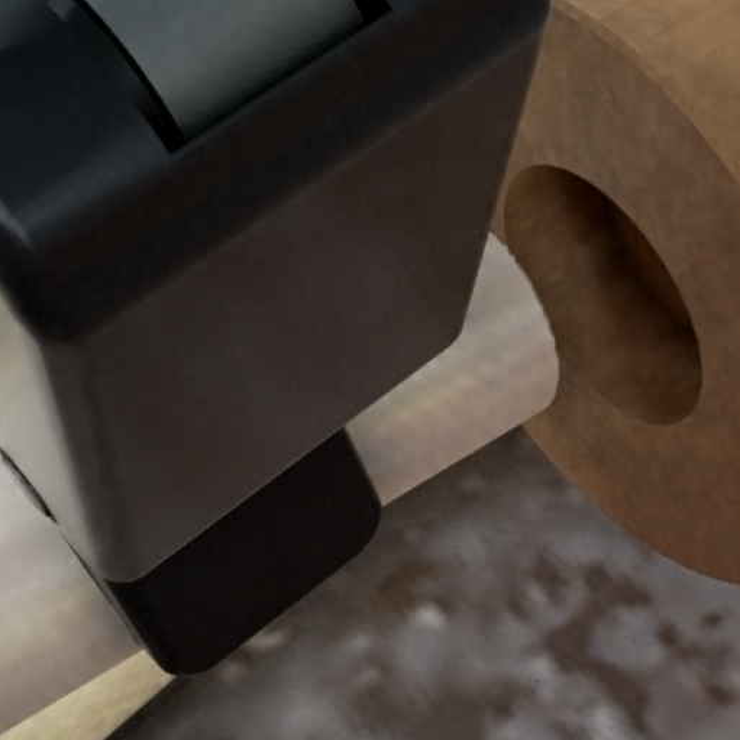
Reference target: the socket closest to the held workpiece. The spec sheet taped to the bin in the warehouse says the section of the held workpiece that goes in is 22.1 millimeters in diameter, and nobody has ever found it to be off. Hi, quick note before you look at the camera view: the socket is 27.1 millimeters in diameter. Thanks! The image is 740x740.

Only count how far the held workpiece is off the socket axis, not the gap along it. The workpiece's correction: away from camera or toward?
Toward the camera.
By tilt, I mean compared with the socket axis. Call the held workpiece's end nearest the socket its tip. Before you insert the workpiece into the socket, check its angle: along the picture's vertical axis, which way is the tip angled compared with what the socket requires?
Down
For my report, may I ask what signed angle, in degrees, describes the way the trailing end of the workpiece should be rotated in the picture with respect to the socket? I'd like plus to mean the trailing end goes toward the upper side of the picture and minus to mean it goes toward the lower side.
-3°
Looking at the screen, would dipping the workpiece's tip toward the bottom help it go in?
No
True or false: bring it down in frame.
True
